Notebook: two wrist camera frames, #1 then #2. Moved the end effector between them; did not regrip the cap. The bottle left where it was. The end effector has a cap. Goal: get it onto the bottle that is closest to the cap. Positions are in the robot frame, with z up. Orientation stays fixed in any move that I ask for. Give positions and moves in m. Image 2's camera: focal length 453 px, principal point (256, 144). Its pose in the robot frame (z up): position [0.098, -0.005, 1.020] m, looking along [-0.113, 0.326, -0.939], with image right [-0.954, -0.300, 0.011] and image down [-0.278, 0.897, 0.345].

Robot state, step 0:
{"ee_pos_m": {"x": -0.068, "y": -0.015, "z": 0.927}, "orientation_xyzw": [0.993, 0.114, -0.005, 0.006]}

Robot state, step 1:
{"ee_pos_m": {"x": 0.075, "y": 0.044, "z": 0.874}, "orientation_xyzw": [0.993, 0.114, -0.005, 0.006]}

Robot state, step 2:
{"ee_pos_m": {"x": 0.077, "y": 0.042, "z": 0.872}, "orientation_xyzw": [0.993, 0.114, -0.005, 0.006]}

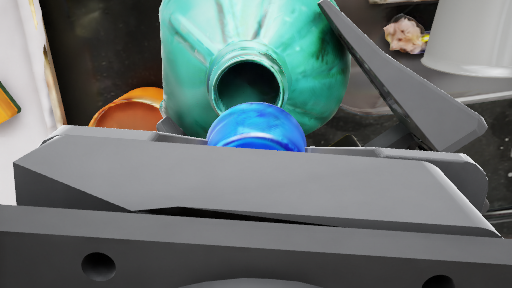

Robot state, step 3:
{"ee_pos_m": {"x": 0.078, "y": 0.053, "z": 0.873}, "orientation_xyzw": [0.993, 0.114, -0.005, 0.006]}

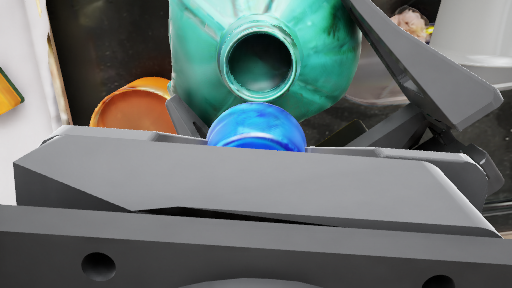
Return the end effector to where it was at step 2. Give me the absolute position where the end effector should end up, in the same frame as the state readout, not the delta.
{"x": 0.077, "y": 0.042, "z": 0.872}
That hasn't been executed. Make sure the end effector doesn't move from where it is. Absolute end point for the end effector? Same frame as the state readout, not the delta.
{"x": 0.078, "y": 0.053, "z": 0.873}
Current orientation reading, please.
[0.993, 0.114, -0.005, 0.006]
